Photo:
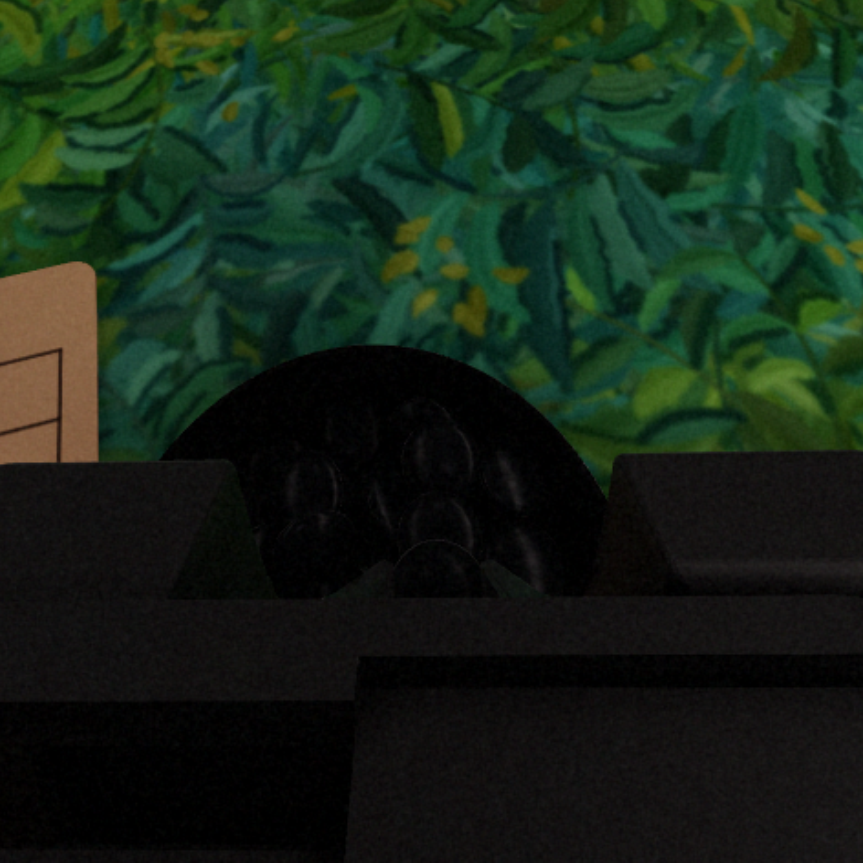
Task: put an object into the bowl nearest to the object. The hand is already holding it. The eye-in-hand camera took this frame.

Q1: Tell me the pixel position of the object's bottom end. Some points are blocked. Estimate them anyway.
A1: (438, 599)

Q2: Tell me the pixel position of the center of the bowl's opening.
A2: (365, 625)

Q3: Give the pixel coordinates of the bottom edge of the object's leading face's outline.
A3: (439, 663)

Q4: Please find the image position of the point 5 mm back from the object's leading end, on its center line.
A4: (437, 596)

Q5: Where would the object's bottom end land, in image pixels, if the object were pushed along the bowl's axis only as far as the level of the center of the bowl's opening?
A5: (435, 597)

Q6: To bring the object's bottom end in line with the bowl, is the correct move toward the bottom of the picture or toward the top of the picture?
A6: Down

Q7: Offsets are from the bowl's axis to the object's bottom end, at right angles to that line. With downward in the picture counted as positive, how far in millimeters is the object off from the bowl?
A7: -5.5 mm

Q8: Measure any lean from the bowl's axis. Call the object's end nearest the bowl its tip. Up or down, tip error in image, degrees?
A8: Down 8°

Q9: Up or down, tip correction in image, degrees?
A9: Up 8°

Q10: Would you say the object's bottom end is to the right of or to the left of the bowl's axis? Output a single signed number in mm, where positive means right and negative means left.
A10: +16.3

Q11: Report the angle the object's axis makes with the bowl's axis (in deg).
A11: 9
